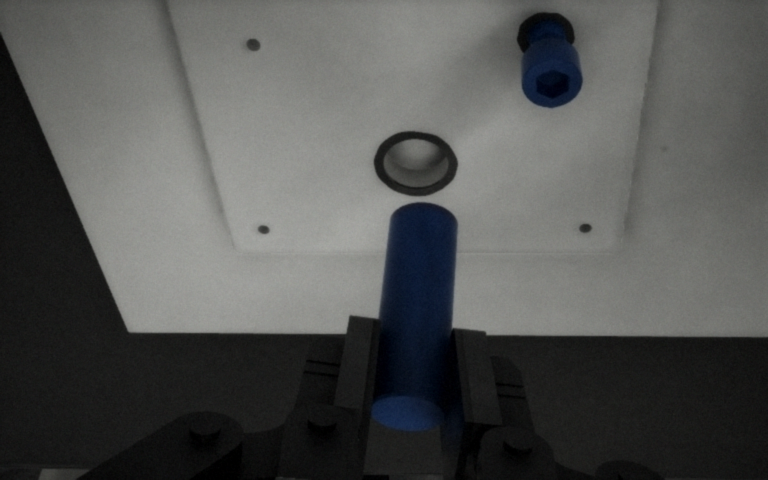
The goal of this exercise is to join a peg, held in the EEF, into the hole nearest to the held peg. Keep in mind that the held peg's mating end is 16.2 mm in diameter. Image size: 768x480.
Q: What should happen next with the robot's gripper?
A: Swing the peg's rear end 7° nearer to the camera, pivoting on its leading end. Move the peg 2.9 mm to the left and 5.7 mm further from the camera. Then slide it straight in.
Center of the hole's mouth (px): [415, 164]
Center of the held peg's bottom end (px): [423, 222]
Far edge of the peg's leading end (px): [422, 243]
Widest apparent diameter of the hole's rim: 65 px
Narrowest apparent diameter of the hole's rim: 49 px
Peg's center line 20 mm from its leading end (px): [417, 292]
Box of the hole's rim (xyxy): [383, 139, 447, 189]
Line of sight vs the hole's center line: 40°
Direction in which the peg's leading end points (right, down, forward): [0.09, -0.79, 0.61]
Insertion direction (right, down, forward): [0.07, -0.70, 0.71]
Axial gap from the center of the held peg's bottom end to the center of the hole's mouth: 27.7 mm
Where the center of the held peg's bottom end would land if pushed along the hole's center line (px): [428, 148]
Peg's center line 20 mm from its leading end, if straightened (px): [420, 285]
